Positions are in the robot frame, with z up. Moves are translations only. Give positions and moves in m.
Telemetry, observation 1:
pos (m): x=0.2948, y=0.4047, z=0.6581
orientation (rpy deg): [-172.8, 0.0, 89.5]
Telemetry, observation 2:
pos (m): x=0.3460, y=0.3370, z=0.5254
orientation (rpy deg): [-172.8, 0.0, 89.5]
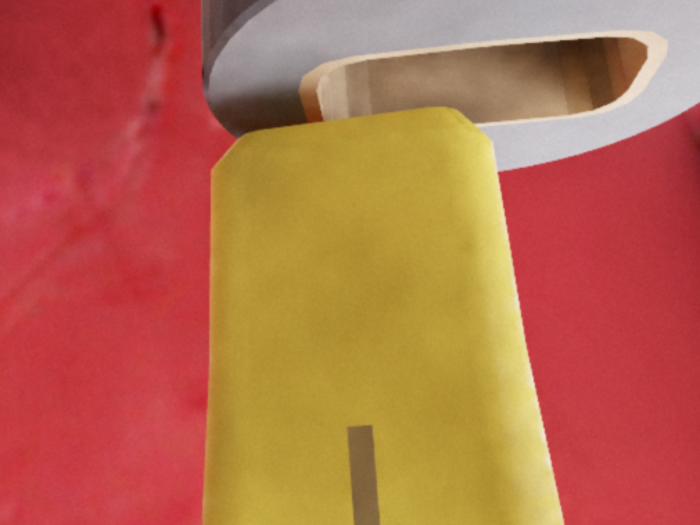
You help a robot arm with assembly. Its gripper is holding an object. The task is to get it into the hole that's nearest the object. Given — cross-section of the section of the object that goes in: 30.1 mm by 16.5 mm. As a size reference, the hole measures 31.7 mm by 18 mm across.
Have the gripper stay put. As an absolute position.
x=0.3460, y=0.3370, z=0.5254

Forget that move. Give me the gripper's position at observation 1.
x=0.2948, y=0.4047, z=0.6581

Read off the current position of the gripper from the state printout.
x=0.3460, y=0.3370, z=0.5254
